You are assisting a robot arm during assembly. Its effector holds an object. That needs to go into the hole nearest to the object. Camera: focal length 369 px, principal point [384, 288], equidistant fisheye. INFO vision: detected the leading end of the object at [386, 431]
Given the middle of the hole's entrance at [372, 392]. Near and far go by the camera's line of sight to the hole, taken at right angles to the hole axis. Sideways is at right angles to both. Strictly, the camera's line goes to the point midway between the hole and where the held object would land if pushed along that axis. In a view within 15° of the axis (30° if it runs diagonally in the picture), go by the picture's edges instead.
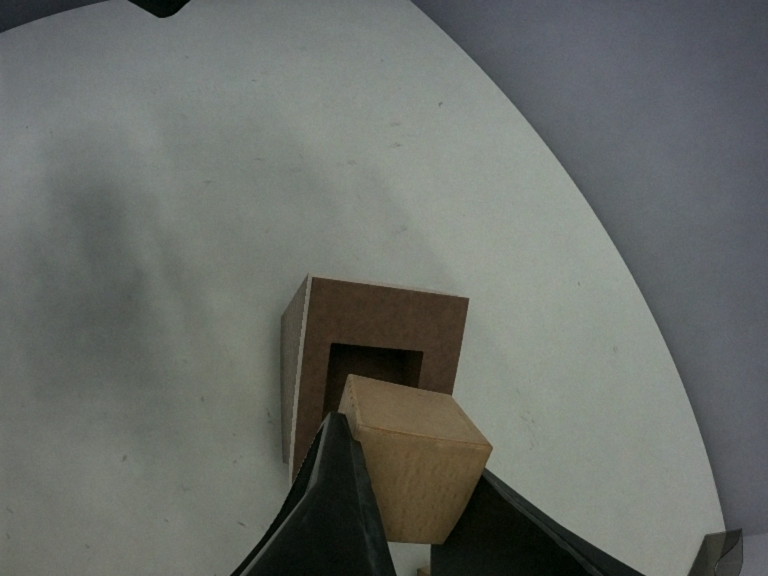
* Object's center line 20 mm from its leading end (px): [399, 470]
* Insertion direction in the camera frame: [-0.23, -0.08, 0.97]
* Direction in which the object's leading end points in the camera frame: [-0.15, -0.12, 0.98]
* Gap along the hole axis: 22.9 mm
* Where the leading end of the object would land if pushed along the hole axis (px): [370, 401]
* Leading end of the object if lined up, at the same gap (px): [388, 419]

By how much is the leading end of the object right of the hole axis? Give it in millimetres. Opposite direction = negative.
-2.2

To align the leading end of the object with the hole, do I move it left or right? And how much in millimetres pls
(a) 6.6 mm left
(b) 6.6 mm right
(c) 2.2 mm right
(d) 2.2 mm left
c

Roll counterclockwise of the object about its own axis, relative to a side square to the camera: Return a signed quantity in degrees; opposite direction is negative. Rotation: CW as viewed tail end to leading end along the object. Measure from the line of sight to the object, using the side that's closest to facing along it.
-32

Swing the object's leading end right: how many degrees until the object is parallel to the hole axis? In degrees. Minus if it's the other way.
-6

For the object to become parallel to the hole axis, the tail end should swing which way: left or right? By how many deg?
6° right

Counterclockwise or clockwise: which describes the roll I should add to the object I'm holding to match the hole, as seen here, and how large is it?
Counterclockwise, 7°.

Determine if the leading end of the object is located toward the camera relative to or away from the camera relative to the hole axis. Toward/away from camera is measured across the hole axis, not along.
Away

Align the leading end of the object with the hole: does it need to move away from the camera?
No

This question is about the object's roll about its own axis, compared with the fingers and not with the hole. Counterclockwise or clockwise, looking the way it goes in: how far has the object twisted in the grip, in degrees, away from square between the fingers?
counterclockwise, 8 degrees
